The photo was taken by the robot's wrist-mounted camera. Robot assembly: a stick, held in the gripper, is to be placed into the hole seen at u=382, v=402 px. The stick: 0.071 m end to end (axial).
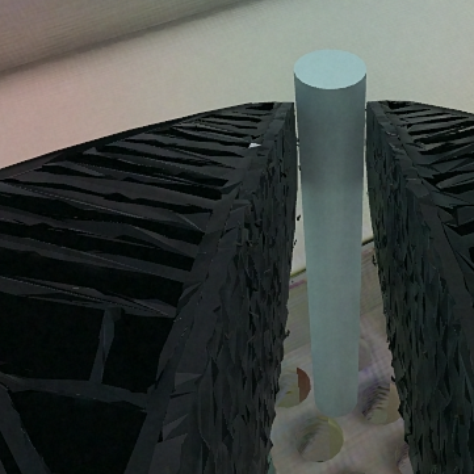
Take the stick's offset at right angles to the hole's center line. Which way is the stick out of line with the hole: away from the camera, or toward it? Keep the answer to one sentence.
It is out of line toward the camera.
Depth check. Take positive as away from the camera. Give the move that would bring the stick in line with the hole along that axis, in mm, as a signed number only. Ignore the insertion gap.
+1
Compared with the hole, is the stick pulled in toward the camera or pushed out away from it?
Pulled in
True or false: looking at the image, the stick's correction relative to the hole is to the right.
True
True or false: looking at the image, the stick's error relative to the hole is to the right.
False
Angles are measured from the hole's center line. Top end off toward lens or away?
away
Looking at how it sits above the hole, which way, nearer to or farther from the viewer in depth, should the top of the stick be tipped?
Toward the viewer
